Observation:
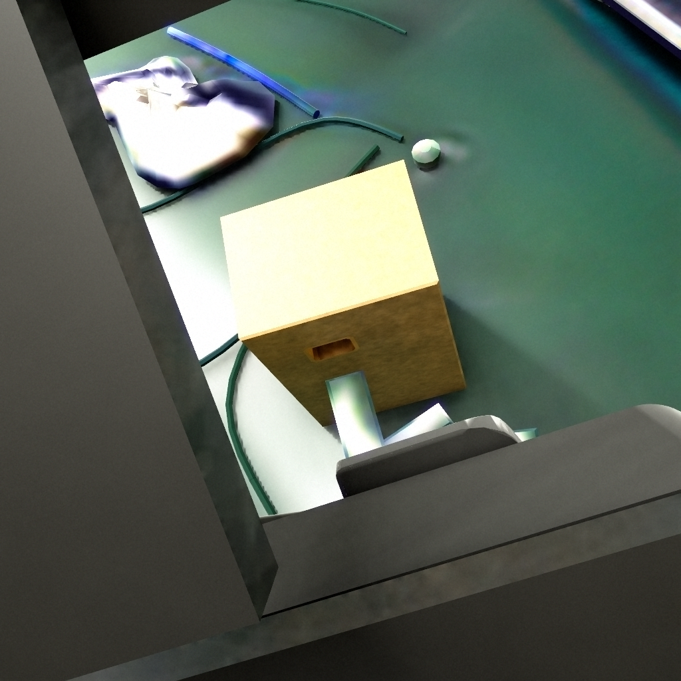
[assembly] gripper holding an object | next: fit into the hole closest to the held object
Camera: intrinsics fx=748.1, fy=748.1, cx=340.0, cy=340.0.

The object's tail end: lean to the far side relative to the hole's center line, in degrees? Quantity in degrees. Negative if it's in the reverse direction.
-1

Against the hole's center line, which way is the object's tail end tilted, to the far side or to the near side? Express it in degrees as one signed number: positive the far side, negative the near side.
-1

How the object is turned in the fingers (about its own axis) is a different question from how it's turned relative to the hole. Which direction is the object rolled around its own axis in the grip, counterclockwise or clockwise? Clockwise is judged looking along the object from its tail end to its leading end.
clockwise

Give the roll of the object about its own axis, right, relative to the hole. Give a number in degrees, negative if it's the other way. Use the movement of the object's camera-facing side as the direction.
+7

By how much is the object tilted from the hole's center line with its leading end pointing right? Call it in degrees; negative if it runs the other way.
0

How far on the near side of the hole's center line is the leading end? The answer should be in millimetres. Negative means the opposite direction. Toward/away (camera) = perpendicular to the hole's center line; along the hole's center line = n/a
-0.5

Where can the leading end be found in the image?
(345, 378)

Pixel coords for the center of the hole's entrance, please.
(331, 349)

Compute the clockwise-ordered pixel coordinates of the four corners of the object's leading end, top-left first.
(324, 377), (363, 368), (366, 380), (328, 388)

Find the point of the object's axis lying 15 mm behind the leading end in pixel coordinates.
(358, 439)

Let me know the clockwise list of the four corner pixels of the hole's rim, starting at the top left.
(306, 349), (349, 337), (356, 349), (315, 361)

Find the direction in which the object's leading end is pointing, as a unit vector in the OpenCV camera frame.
[-0.19, -0.88, 0.44]

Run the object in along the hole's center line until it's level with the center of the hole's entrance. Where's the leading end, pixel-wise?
(339, 349)

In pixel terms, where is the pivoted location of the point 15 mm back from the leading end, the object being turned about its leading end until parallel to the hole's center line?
(358, 439)
